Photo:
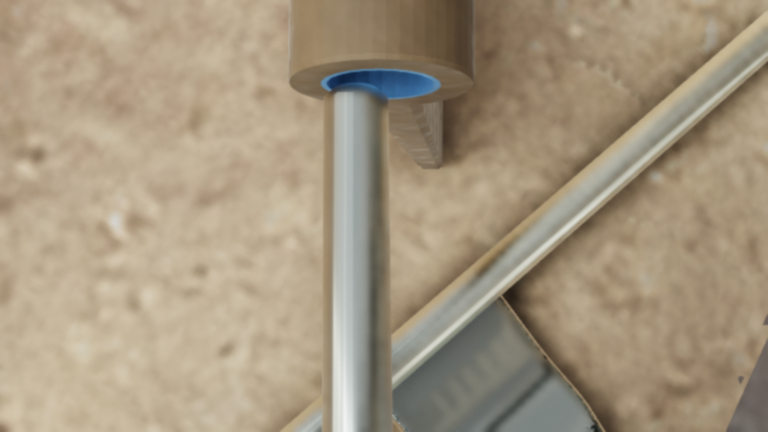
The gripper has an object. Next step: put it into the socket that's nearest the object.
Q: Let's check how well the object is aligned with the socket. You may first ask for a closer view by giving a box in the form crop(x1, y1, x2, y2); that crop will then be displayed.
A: crop(200, 0, 610, 410)
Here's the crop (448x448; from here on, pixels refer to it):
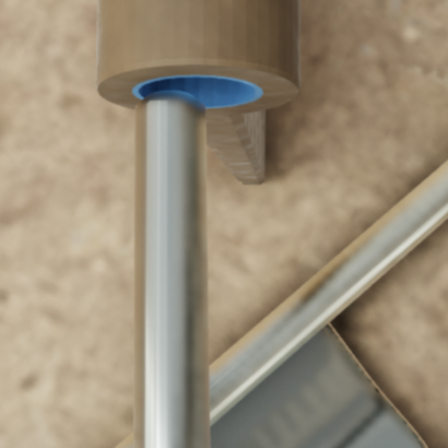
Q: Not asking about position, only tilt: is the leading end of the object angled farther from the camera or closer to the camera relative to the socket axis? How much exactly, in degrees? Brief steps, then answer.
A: If it were straight, the object would be seen about 76° from end-on
It's seen about 68° from end-on
Its rear end leans 76 - 68 = 8° closer to the camera, so its leading end points farther from the camera
Answer: 8° farther
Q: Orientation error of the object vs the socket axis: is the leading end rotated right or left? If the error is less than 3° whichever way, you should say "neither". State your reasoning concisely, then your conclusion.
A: Leading end at (170, 100)
30 mm back along its center line: (171, 389)
If it were straight, that would be at (166, 389)
The difference has a component of 5.6 px right
At about 10.07 px/mm, that's 5.6 / 10.07 = 0.6 mm
Its rear end leans asin(0.6 / 30) = 1° that way, so its leading end points left
Answer: neither
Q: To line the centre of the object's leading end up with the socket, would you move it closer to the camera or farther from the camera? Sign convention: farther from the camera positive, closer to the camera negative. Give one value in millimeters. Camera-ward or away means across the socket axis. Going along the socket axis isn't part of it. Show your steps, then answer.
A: Leading end at (170, 100), socket at (197, 92)
Gap along the axis ≈ 1.6 mm
Pushed straight in, it lands at (170, 84)
Its miss has a component of 7.7 px closer to the camera
Scale that way ≈ 2.41 px/mm
Offset = 7.7 / 2.41 = 3.2 mm
Answer: 3.2
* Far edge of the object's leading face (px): (170, 112)
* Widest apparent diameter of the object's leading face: 71 px
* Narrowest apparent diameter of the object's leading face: 26 px
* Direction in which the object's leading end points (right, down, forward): [-0.01, -0.97, 0.24]
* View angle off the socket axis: 76°
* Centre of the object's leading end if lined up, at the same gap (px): (197, 107)
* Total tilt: 8°
